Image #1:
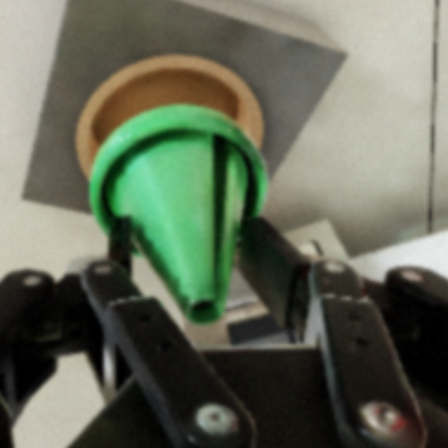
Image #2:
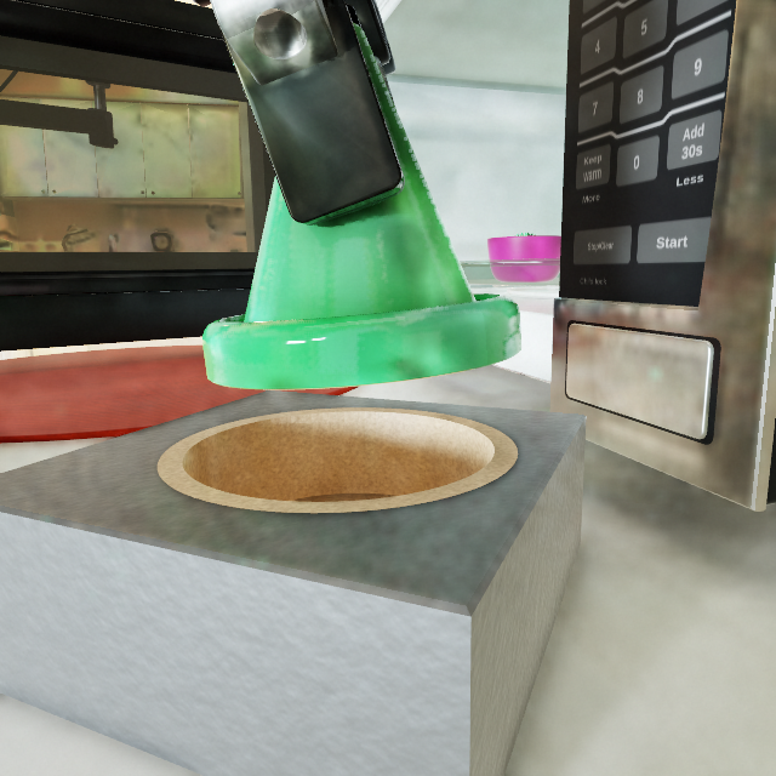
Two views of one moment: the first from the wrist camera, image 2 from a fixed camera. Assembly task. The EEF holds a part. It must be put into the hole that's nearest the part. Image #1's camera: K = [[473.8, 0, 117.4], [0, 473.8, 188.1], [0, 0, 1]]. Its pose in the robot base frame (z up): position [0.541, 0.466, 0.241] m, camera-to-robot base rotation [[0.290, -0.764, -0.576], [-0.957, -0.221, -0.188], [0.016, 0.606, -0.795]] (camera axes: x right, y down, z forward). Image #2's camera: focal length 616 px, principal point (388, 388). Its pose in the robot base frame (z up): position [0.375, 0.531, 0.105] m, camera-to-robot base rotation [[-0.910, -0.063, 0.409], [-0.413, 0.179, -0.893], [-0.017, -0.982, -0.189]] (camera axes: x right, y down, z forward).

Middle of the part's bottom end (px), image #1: (175, 183)
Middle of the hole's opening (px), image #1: (169, 144)
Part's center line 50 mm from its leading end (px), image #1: (194, 267)
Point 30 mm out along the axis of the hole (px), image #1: (177, 186)
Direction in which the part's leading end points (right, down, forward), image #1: [-0.02, -0.55, 0.84]
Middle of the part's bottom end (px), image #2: (365, 359)
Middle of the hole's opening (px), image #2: (341, 445)
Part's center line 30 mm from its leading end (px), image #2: (352, 224)
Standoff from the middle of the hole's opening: 20.3 mm
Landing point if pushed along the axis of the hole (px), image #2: (367, 445)
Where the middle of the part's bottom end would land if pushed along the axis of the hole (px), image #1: (170, 156)
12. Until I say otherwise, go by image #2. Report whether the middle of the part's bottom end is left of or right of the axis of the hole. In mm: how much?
Right, 6.2 mm
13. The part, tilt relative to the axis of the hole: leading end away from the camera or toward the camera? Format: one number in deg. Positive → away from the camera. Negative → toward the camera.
-1
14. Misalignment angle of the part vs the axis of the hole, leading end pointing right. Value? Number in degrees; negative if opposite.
4
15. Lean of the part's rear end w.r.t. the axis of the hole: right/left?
Left
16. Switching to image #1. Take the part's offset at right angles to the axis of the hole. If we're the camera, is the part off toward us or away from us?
away from us
